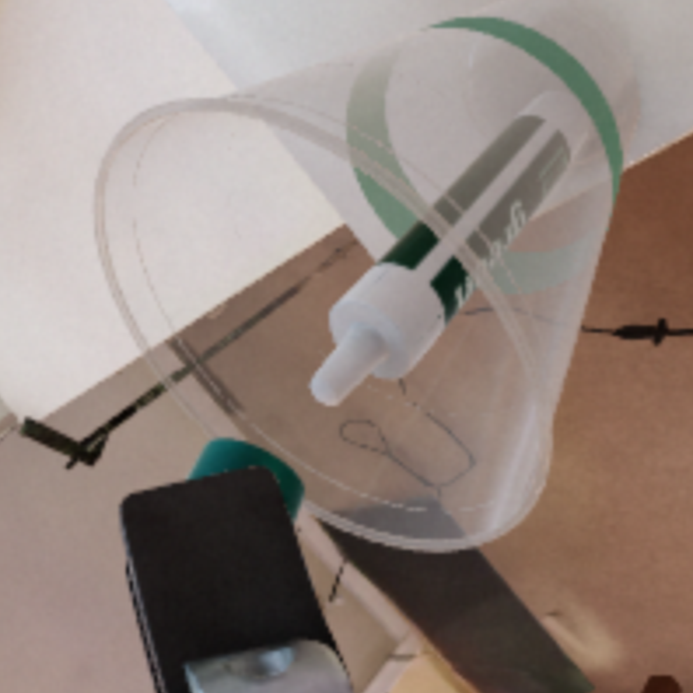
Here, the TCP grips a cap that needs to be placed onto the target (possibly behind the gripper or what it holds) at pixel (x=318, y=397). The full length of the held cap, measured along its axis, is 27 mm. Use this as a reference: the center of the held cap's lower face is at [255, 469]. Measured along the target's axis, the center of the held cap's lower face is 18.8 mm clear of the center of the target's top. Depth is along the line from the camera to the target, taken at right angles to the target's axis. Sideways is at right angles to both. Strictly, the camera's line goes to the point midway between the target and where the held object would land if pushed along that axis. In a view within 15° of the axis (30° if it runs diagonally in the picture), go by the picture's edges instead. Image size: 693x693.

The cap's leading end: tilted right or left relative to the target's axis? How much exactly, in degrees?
17.7° left

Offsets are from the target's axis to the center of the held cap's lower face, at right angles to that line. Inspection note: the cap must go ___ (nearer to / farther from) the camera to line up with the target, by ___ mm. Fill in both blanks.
Farther from, 2.7 mm

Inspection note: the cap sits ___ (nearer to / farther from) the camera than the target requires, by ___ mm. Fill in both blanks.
Nearer to, 2.7 mm

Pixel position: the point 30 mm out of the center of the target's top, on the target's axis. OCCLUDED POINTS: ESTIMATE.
[201, 522]

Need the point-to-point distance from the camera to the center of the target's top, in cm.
13.6 cm

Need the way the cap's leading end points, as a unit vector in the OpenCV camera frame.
[0.35, -0.69, 0.63]

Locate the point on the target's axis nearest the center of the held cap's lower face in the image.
[248, 473]

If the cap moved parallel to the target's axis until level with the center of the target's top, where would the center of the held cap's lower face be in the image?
[326, 393]
